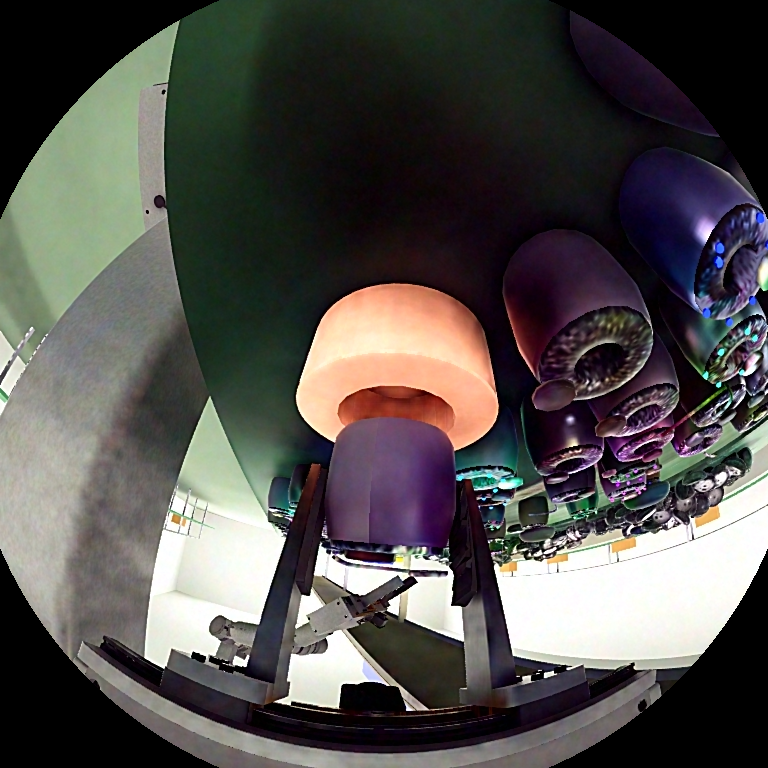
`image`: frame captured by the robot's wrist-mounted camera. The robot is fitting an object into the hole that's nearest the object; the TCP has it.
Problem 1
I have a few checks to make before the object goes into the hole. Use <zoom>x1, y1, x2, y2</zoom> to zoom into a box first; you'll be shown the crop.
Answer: <zoom>260, 350, 540, 630</zoom>
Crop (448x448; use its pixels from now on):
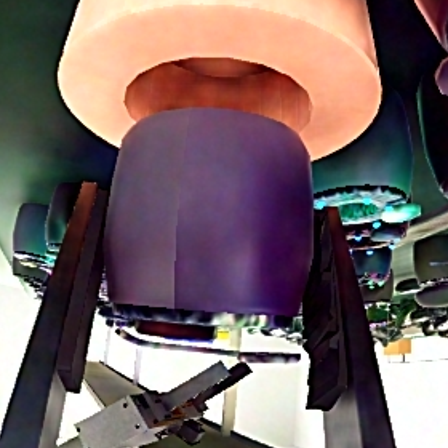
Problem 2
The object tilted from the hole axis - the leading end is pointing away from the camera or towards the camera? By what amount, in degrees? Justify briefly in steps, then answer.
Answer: If it were straight, the object would be seen about 65° from end-on
It's seen about 68° from end-on
Its tail end leans 68 - 65 = 3° away from the camera, so its leading end points towards the camera
So: Towards, 3°
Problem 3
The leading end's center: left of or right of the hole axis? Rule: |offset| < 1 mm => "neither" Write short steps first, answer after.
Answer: Leading end at [215, 147], hole at [217, 112]
Gap along the axis ≈ 10.5 mm
Pushed straight in, it lands at [217, 113]
Its miss has a component of 0.2 px right
Scale that way ≈ 3.58 px/mm
Offset = 0.2 / 3.58 = 0.1 mm
So: neither
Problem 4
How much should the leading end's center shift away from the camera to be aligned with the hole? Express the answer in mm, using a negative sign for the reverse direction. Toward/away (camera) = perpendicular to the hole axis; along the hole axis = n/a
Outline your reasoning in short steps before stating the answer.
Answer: Leading end at [215, 147], hole at [217, 112]
Gap along the axis ≈ 10.5 mm
Pushed straight in, it lands at [217, 113]
Its miss has a component of 1.1 px away from the camera
Scale that way ≈ 1.74 px/mm
Offset = 1.1 / 1.74 = 0.6 mm
So: -0.6
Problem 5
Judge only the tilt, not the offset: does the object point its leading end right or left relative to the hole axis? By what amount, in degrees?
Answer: 0°
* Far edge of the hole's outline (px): [214, 151]
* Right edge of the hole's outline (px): [311, 118]
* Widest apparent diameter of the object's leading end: 181 px
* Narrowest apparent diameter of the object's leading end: 69 px
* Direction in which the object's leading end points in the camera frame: [0.08, -0.83, 0.55]
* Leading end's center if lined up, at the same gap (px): [215, 146]
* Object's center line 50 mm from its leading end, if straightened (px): [199, 337]
